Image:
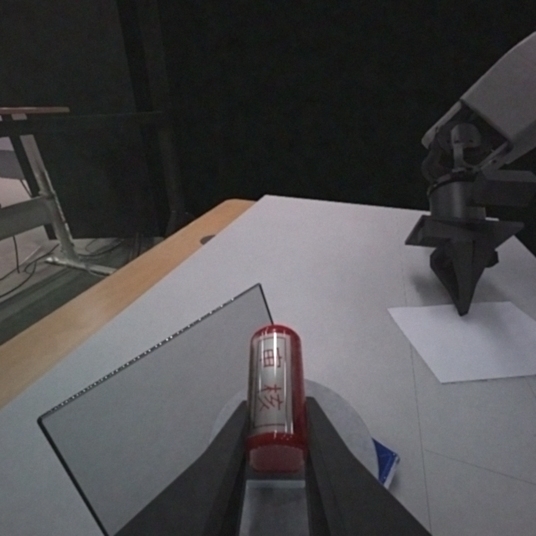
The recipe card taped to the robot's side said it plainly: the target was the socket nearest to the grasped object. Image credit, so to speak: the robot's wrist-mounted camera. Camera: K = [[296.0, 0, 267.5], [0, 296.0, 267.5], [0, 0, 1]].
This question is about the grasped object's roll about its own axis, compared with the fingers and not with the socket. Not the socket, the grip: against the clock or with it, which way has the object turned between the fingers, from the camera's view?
against
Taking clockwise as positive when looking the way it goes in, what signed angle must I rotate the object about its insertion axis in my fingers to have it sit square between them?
2.6°
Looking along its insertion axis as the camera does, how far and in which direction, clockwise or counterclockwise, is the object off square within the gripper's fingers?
It's 2.6° counterclockwise off square in the fingers.
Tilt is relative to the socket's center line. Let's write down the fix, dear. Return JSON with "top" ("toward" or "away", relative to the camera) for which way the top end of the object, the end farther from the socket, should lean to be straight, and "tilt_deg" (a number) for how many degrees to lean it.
{"top": "away", "tilt_deg": 16.8}
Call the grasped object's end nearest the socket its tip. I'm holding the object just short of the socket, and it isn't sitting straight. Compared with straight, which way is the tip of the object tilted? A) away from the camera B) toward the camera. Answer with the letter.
A
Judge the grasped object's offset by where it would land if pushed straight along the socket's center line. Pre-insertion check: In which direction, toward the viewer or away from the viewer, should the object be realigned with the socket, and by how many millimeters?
Away from the viewer, 1.9 mm
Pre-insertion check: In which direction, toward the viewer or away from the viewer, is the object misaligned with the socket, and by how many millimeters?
Toward the viewer, 1.9 mm
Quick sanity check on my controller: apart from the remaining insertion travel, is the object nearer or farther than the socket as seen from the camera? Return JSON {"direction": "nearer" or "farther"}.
{"direction": "nearer"}
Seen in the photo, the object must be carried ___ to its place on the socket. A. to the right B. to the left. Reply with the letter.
A
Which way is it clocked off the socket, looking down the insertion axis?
Clockwise
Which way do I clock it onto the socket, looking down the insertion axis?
Counterclockwise
